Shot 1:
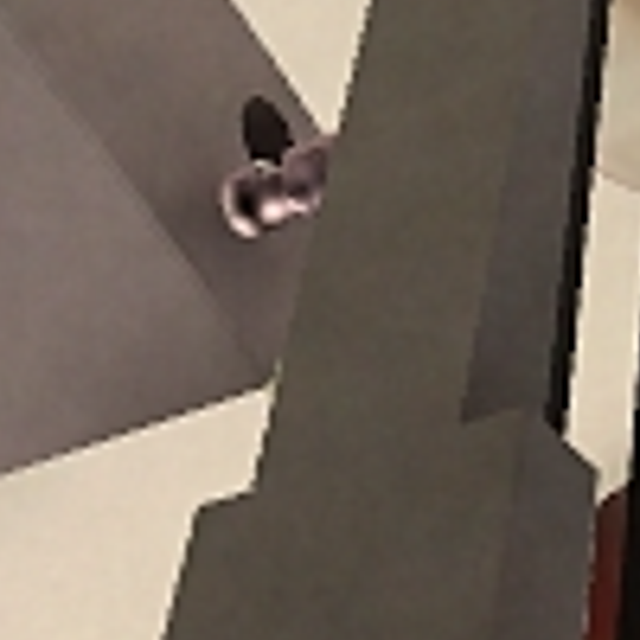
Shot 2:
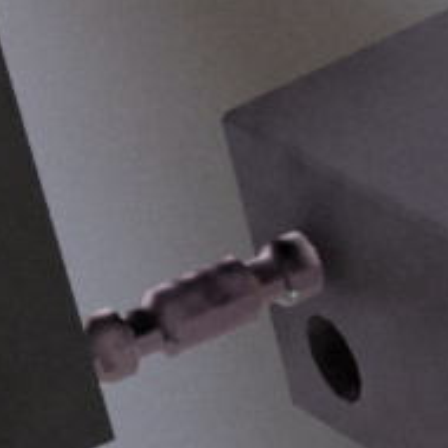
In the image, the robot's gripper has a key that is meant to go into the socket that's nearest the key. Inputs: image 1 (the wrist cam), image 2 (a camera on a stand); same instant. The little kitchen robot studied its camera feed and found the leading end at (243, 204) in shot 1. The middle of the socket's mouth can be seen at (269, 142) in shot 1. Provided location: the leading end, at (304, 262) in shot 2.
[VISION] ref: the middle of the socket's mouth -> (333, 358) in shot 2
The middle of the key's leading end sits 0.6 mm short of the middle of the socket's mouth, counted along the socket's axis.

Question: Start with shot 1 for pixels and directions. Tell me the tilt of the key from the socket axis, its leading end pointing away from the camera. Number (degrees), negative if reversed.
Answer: 5

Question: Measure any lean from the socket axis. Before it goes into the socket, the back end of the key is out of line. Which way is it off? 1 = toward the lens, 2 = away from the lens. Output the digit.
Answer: 1

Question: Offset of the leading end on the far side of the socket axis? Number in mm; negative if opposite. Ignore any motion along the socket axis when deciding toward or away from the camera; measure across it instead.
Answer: -7.8

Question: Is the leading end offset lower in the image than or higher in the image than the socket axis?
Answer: lower

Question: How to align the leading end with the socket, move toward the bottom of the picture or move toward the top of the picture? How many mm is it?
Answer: up, 3.6 mm
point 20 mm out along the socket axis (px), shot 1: (497, 54)
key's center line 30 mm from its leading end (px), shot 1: (591, 73)
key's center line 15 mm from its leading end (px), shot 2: (134, 335)
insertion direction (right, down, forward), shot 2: [0.81, -0.41, 0.41]
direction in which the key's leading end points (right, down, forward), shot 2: [0.80, -0.36, 0.47]
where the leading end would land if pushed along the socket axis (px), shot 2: (311, 259)
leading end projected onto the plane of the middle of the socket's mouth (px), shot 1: (237, 207)
